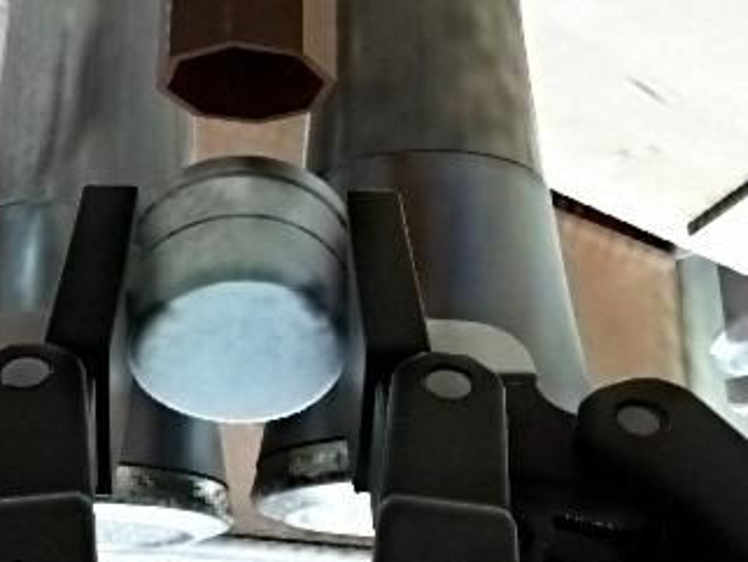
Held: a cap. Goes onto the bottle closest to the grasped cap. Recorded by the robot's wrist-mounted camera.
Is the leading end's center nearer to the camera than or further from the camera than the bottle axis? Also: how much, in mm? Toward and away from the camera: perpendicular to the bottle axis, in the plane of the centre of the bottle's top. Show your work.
Leading end at (242, 239), bottle at (246, 85)
Gap along the axis ≈ 20.6 mm
Pushed straight on, it lands at (245, 100)
Its miss has a component of 14.7 px further from the camera
Scale that way ≈ 3.32 px/mm
Offset = 14.7 / 3.32 = 4.4 mm
Answer: 4.4 mm further
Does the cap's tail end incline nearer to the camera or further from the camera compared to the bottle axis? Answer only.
Nearer
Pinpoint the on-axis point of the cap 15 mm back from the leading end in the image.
(239, 322)
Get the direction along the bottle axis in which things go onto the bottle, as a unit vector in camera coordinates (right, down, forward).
[0.00, -0.93, 0.36]
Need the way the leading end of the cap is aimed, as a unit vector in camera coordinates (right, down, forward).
[-0.04, -0.67, 0.74]
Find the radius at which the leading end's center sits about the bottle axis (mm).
4.4
